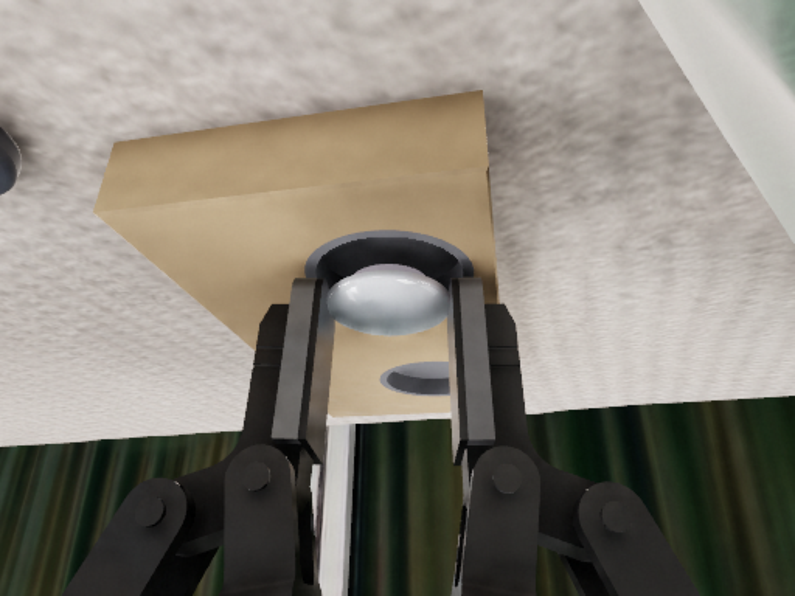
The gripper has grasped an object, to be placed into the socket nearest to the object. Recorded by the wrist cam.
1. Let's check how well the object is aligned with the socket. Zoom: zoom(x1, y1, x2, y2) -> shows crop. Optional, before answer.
zoom(240, 130, 530, 420)
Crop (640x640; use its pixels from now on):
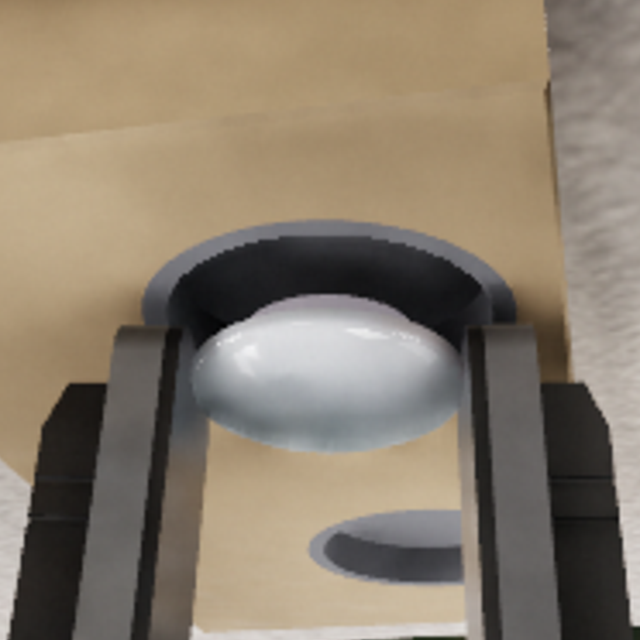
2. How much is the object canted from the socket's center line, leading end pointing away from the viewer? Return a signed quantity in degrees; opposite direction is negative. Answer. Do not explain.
+2.1
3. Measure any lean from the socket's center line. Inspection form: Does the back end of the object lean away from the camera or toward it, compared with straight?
The back end leans 2.1° toward the camera.
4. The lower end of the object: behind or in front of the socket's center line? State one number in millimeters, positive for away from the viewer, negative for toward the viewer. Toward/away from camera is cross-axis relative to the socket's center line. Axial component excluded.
+3.4
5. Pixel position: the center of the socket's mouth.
(329, 322)
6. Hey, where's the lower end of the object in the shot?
(329, 341)
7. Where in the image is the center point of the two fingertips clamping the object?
(327, 420)
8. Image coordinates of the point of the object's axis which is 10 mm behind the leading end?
(328, 424)
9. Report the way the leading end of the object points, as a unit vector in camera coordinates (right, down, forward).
[0.01, -0.88, 0.48]
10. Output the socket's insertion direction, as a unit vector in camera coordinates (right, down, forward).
[0.01, -0.89, 0.45]
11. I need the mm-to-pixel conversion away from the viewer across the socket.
4.5
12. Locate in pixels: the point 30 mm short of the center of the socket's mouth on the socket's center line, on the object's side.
(324, 598)
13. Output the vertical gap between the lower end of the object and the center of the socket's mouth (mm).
0.5
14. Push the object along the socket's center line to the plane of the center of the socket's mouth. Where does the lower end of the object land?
(329, 337)
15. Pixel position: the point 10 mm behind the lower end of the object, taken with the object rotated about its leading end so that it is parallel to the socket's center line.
(327, 425)
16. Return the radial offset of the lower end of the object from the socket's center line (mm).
3.4
